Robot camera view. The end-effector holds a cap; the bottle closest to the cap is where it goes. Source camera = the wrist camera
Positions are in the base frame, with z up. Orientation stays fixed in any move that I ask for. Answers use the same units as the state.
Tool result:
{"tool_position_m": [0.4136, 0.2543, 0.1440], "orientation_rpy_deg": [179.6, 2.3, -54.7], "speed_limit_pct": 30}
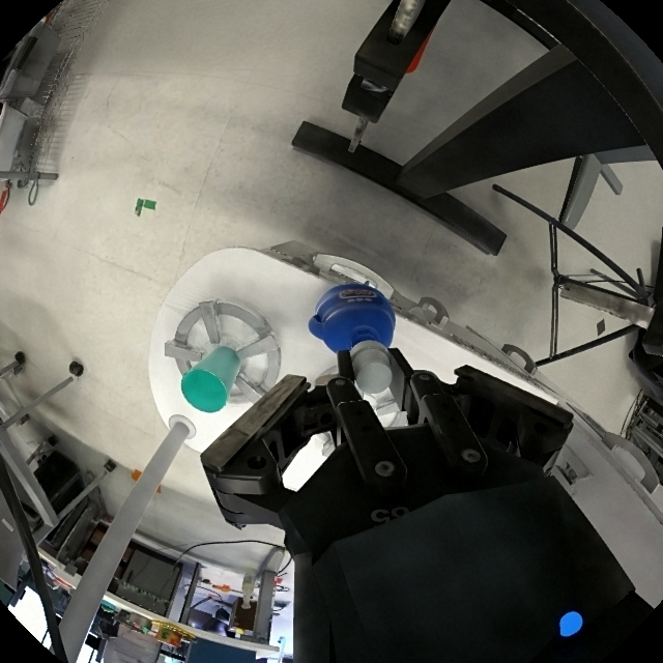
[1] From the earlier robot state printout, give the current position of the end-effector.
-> [0.4136, 0.2543, 0.1440]
